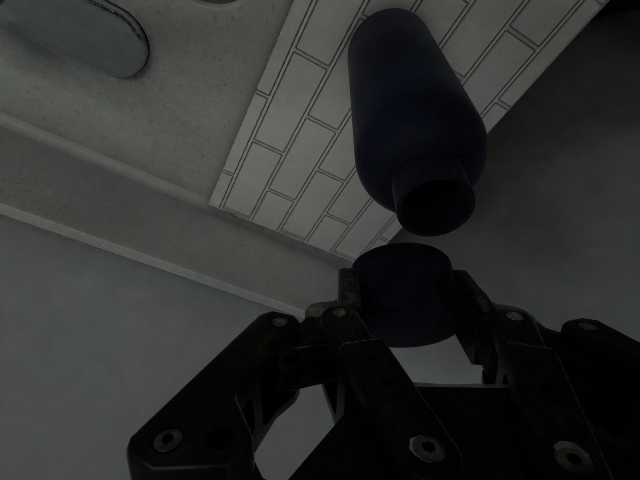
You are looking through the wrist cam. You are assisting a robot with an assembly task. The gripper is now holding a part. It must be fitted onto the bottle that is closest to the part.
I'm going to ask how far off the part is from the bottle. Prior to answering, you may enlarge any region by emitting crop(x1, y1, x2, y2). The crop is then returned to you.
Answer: crop(280, 80, 570, 370)
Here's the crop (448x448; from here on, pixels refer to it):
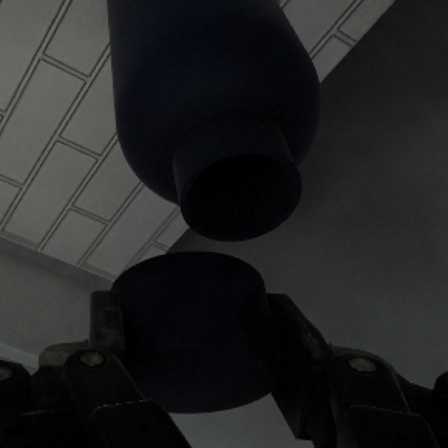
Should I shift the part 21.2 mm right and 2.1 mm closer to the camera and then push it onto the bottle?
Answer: Not yet. Swing the part's rear end 3.7° right and 10.6° closer to the camera, pivoting on its leading end. Then make that move, and slide it straight on.
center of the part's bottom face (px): (185, 292)
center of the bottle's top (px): (239, 198)
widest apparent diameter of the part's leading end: 156 px
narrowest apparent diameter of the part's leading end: 79 px
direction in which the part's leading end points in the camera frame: [0.03, -0.81, 0.58]
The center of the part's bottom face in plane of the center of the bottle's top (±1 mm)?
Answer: no
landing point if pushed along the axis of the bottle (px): (172, 218)
